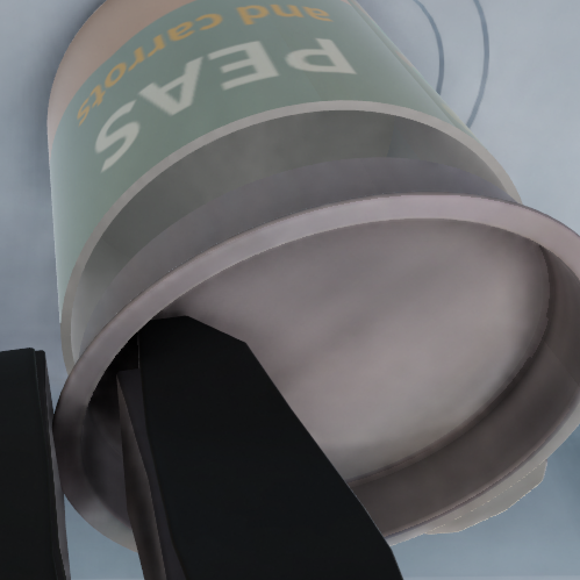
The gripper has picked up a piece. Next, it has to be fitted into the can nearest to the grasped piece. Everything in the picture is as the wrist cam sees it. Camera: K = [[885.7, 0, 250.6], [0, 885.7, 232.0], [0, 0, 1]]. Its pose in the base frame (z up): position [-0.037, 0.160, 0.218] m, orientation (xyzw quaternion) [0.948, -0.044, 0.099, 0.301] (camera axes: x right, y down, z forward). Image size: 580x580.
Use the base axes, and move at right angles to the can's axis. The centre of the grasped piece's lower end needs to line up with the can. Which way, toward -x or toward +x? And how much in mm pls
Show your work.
Move to the right ≈ -0.3 mm, along [0.95, 0.30, 0.00]
Move further from the camera ≈ 0.9 mm, along [0.30, -0.95, 0.00]
x: -0.3 × 0.95 + 0.9 × 0.3 = 0.0 mm
Answer: 0.0 mm
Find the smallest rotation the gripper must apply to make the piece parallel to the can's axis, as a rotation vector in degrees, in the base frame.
[-7, 0, 0]
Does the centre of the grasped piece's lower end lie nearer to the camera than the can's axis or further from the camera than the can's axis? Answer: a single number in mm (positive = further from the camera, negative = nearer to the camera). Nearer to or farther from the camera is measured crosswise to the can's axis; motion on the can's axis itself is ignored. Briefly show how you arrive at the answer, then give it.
Leading end at (321, 351), can at (305, 318)
Gap along the axis ≈ 7.6 mm
Pushed straight in, it lands at (305, 312)
Its miss has a component of 5.2 px nearer to the camera
Scale that way ≈ 5.61 px/mm
Offset = 5.2 / 5.61 = 0.9 mm
Answer: -0.9
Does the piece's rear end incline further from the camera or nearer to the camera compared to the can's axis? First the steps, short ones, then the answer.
If it were straight, the piece would be seen about 46° from end-on
It's seen about 52° from end-on
Its rear end leans 52 - 46 = 6° further from the camera, so its leading end points nearer to the camera
Answer: Further
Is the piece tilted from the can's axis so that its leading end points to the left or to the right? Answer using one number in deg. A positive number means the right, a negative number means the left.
2
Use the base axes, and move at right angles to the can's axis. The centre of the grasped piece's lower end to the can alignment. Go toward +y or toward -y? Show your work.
Move to the right ≈ -0.3 mm, along [0.95, 0.30, 0.00]
Move further from the camera ≈ 0.9 mm, along [0.30, -0.95, 0.00]
y: -0.3 × 0.3 + 0.9 × -0.95 = -0.9 mm
Answer: -y
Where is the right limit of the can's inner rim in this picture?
(521, 229)
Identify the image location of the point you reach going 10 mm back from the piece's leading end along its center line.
(345, 417)
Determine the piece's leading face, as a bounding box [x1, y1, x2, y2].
[77, 156, 549, 489]
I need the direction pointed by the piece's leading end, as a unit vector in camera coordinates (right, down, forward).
[-0.21, -0.65, 0.73]
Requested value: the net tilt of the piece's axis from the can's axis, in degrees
7
